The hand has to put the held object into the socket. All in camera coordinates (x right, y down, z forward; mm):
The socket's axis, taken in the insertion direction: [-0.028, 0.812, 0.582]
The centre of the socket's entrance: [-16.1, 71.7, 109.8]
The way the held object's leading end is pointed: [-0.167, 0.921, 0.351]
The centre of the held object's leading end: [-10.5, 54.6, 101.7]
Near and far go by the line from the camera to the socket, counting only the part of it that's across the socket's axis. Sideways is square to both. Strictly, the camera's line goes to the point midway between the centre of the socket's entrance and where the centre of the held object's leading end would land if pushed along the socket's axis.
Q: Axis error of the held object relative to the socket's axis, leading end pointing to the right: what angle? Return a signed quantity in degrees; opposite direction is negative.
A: -11

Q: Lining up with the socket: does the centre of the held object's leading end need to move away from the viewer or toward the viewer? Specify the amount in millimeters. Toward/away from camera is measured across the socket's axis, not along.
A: 2.3 mm toward

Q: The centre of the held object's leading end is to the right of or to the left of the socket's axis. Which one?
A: right

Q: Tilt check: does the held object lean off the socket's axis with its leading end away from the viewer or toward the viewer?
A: toward
